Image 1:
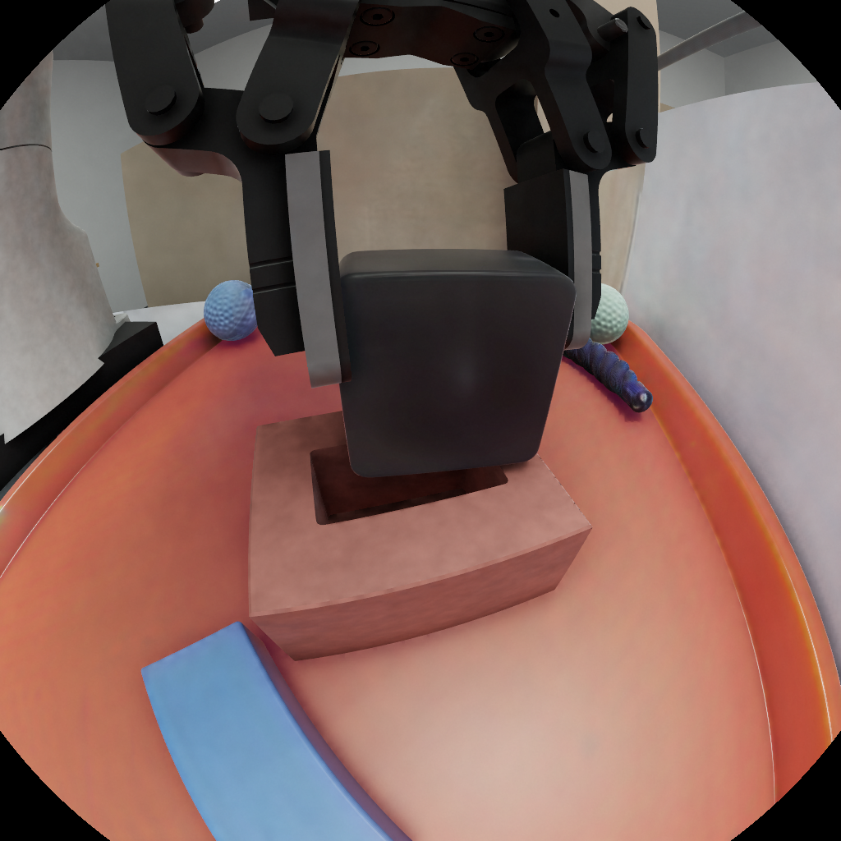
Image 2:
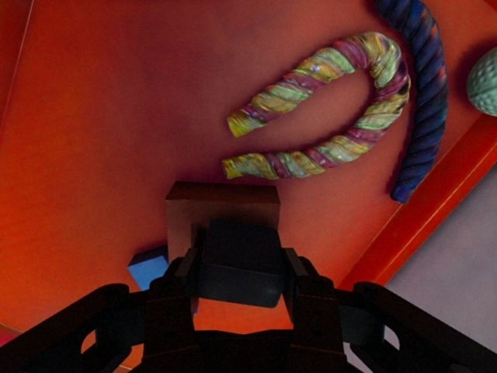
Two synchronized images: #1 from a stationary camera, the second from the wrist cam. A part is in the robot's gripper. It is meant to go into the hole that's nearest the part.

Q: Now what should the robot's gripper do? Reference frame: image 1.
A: Twist the part 8 degrees counterclockwise, as seen from its back end. Shift the part 8.3 mm left and 7.1 mm to the near side. Then slide it straight in.
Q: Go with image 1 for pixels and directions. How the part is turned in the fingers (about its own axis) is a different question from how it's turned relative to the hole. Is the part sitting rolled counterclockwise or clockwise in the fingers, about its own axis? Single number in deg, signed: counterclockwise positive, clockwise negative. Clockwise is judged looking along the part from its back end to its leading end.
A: -11
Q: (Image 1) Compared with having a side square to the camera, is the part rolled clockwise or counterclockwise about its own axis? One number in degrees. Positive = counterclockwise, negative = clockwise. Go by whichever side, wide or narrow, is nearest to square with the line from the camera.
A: 13
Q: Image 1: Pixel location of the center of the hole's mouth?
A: [404, 467]
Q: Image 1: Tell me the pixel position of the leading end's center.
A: [439, 439]
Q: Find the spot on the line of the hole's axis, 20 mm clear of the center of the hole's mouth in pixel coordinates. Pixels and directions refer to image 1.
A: [401, 394]
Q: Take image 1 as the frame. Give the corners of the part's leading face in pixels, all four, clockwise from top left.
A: [355, 417], [503, 407], [533, 463], [356, 481]
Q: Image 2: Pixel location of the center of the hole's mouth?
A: [224, 240]
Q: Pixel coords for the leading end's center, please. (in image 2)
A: [240, 237]
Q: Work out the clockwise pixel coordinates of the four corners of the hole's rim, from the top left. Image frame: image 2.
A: [190, 222], [259, 225], [257, 257], [191, 254]
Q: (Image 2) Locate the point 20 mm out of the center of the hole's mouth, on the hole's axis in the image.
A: [222, 260]
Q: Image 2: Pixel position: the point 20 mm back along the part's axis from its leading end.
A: [241, 257]
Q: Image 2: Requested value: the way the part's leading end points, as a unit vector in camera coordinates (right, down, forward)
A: [-0.03, -0.39, 0.92]
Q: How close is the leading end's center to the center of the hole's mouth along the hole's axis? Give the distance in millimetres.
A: 2.5 mm
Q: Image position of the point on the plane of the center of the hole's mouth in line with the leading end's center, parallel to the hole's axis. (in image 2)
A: [240, 235]
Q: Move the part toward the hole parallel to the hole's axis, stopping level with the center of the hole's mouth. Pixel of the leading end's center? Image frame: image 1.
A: [439, 447]
